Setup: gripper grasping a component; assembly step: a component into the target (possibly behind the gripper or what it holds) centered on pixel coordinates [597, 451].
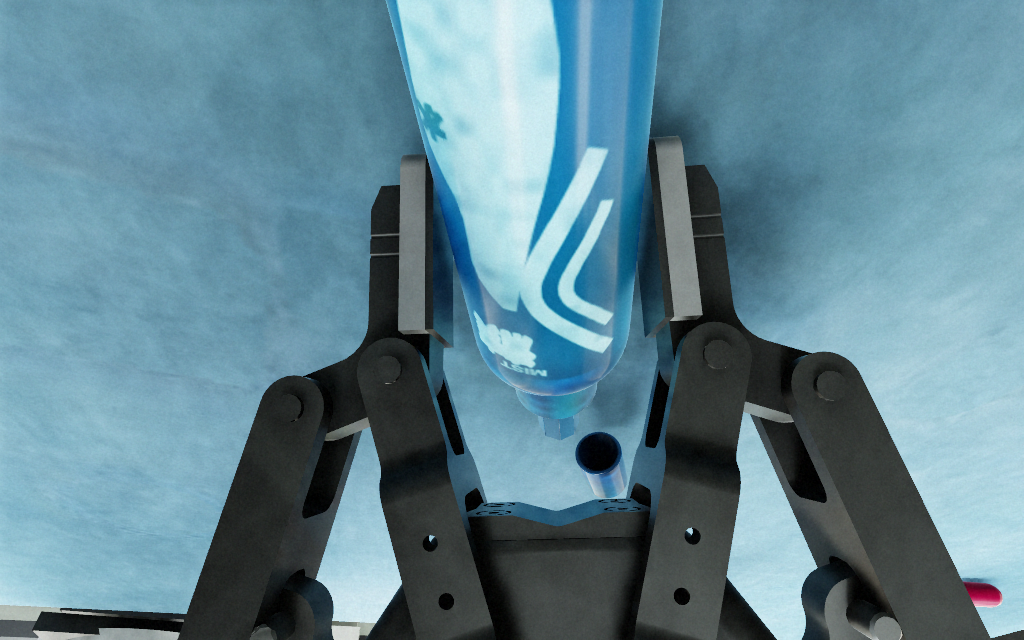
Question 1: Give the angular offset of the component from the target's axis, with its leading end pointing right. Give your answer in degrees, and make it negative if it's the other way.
-9

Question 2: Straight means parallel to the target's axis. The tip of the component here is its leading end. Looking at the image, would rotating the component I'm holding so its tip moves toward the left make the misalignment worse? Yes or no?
Yes

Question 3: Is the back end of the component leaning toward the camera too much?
Yes

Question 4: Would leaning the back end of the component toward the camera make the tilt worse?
Yes
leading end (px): (559, 422)
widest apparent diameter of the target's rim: 40 px
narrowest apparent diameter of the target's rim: 36 px
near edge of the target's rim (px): (604, 469)
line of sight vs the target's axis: 27 degrees
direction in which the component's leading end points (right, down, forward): [0.11, 0.63, 0.77]
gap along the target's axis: 3.09 cm
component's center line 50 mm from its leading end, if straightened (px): (522, 333)
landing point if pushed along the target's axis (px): (575, 461)
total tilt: 9 degrees
